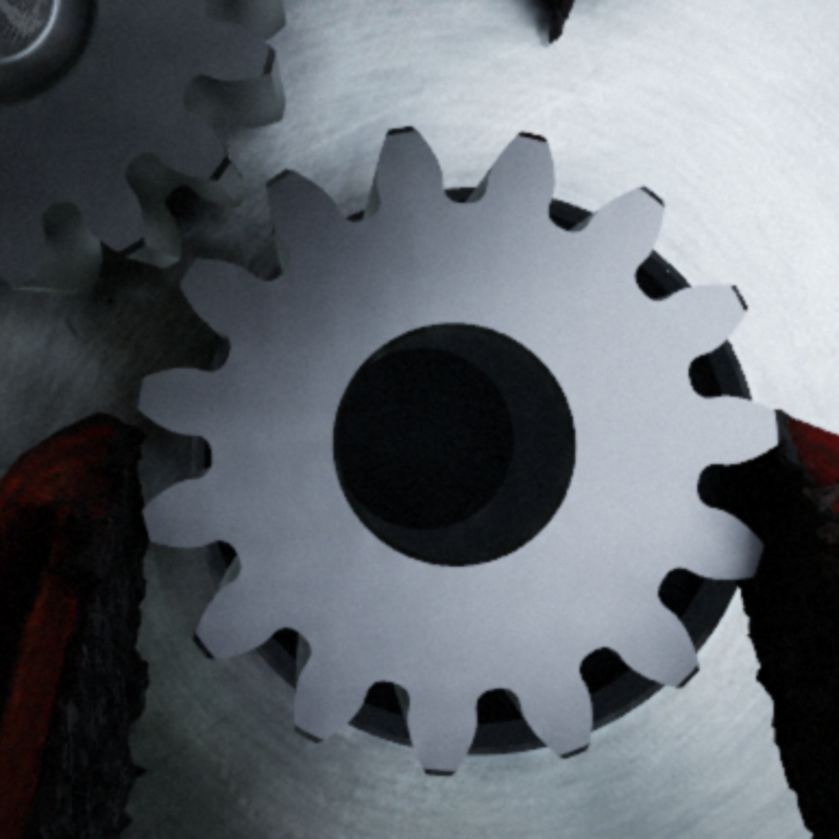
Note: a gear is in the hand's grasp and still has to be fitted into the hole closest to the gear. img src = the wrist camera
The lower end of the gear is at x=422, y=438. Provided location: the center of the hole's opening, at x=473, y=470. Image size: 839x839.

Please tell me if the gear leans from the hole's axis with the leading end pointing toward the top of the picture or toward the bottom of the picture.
Down
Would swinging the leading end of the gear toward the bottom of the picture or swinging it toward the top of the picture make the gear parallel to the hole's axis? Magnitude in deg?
4° up
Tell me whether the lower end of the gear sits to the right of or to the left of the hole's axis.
Left
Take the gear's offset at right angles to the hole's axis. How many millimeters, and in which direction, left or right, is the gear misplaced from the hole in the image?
5.4 mm, left
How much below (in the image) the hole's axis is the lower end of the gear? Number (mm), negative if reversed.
-3.9
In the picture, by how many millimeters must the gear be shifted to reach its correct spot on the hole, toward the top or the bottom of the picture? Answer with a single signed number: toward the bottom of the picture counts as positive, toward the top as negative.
+3.9 mm
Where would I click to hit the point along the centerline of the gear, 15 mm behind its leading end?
x=439, y=441
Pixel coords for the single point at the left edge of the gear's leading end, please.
x=168, y=436
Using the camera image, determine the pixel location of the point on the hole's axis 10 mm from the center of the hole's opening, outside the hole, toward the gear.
x=486, y=484
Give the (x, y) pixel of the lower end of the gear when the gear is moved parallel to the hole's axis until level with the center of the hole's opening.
x=414, y=427
